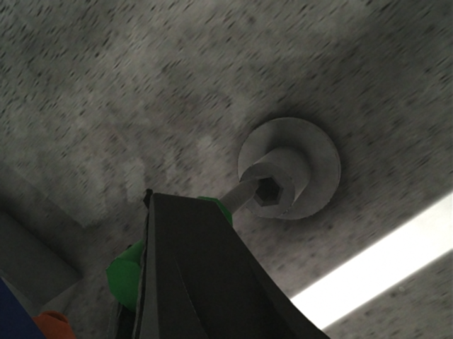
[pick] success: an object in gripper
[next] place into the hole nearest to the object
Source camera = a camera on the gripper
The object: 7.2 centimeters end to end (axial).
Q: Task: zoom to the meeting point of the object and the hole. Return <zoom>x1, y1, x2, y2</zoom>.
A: <zoom>200, 110, 310, 220</zoom>
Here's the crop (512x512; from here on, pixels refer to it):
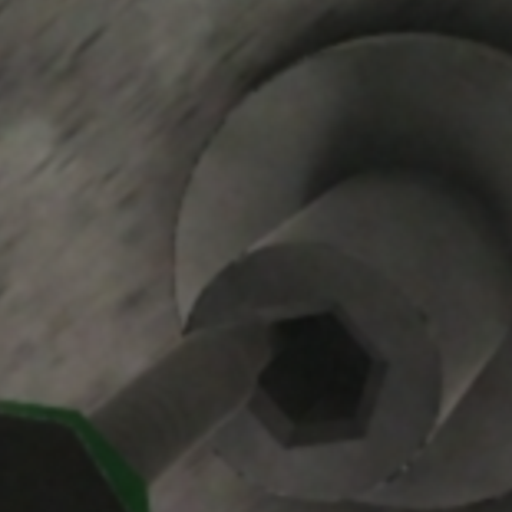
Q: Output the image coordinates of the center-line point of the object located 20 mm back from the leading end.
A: x=133, y=438
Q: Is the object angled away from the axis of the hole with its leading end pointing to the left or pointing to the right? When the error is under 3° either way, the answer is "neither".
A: Right
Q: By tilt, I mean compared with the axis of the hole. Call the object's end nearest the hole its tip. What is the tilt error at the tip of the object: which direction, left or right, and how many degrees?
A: Right, 9°
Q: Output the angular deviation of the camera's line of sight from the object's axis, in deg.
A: 35°
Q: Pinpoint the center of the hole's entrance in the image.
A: x=308, y=374
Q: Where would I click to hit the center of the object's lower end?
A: x=253, y=337
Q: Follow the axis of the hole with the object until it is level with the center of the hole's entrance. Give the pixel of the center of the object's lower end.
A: x=268, y=324
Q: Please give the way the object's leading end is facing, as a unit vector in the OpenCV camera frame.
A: [0.48, -0.35, 0.80]
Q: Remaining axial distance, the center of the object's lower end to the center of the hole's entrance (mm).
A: 4.2 mm
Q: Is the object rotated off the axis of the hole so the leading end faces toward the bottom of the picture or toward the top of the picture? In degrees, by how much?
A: Up, 9°
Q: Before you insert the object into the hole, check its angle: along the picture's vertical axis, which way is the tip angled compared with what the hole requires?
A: Up
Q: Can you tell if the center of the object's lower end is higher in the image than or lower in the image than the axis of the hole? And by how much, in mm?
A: Higher, 3.9 mm
